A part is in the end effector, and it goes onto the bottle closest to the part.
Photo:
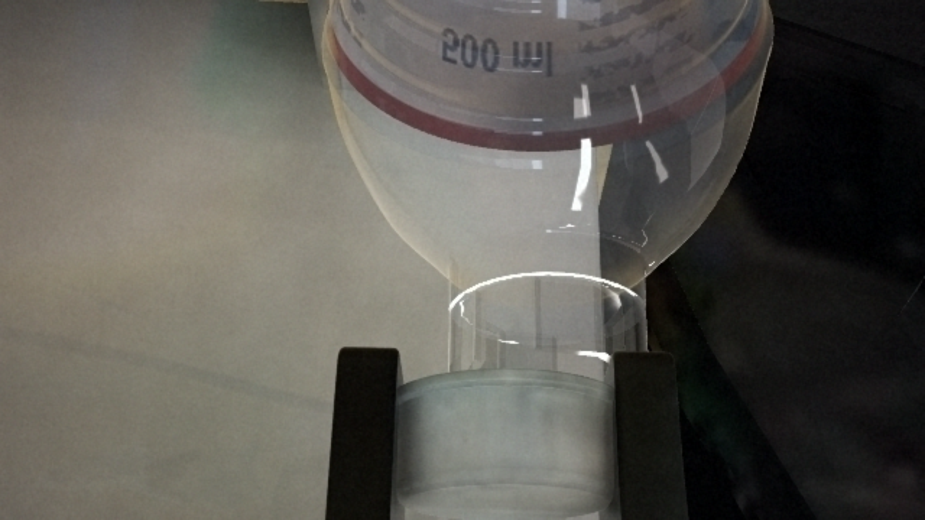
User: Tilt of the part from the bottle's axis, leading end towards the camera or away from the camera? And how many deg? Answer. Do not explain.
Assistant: 1° towards
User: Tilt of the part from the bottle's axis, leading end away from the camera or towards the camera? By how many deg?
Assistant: 1° towards
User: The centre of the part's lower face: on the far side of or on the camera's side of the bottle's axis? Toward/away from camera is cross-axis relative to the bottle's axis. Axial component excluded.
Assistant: camera's side
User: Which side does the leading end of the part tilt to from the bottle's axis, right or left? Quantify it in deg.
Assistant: 1° left
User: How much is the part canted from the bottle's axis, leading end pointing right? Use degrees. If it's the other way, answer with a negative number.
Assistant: -1
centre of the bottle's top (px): (547, 376)
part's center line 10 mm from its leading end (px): (505, 484)
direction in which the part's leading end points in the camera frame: [0.01, -0.92, 0.40]
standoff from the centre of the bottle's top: 4 mm
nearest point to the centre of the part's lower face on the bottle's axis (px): (548, 407)
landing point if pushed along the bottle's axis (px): (505, 371)
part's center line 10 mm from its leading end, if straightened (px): (504, 483)
